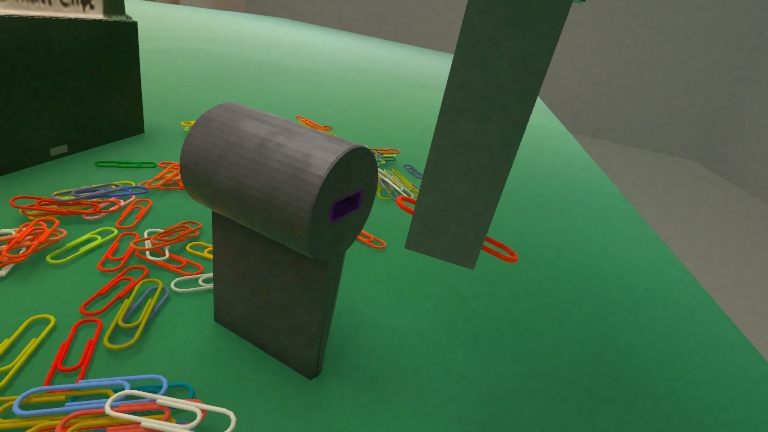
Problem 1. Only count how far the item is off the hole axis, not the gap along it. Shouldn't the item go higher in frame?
No
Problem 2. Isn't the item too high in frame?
Yes
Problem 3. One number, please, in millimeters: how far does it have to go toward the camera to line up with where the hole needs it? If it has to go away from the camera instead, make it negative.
-8 mm
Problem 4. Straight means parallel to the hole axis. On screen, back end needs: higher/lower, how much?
Higher, 5°
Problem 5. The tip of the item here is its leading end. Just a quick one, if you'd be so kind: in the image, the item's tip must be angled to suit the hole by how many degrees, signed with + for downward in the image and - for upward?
+5°
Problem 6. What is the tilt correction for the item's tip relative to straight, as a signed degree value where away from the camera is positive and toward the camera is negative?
+18°
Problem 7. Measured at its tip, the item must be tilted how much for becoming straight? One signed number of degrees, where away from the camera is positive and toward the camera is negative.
+18°
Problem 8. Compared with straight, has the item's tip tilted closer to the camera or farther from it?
Closer to the camera.
